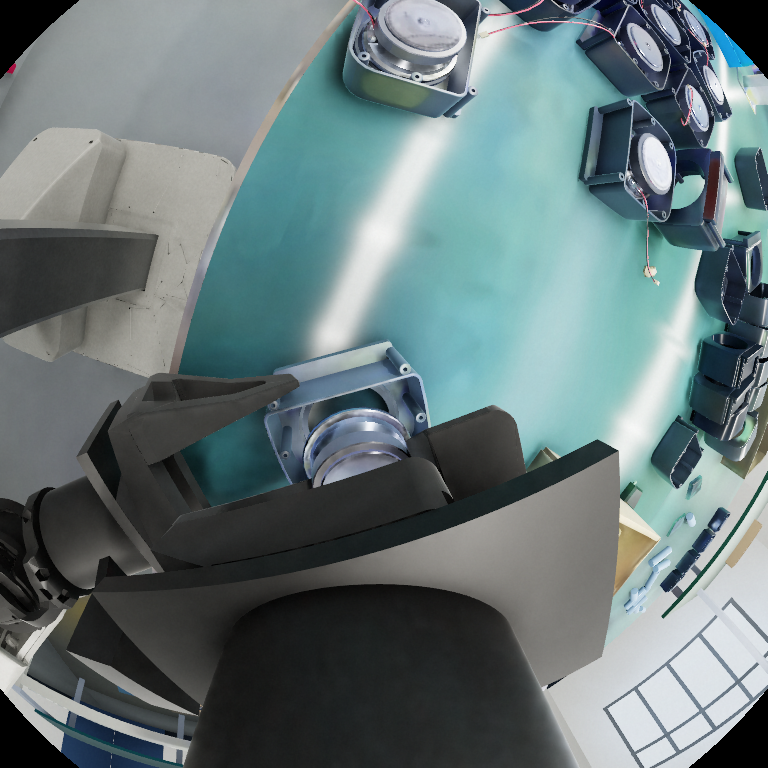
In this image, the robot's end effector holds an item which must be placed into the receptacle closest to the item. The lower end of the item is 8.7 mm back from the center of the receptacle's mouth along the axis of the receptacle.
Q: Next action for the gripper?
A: It's lined up and straight, so guide it straight in.
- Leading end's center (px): (357, 454)
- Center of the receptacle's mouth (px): (355, 445)
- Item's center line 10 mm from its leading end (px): (361, 467)
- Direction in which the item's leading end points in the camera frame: [-0.21, -0.39, 0.90]
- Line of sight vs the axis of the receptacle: 32 deg
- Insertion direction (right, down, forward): [-0.21, -0.36, 0.91]
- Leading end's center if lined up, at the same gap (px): (357, 454)
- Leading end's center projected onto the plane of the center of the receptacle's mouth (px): (355, 445)
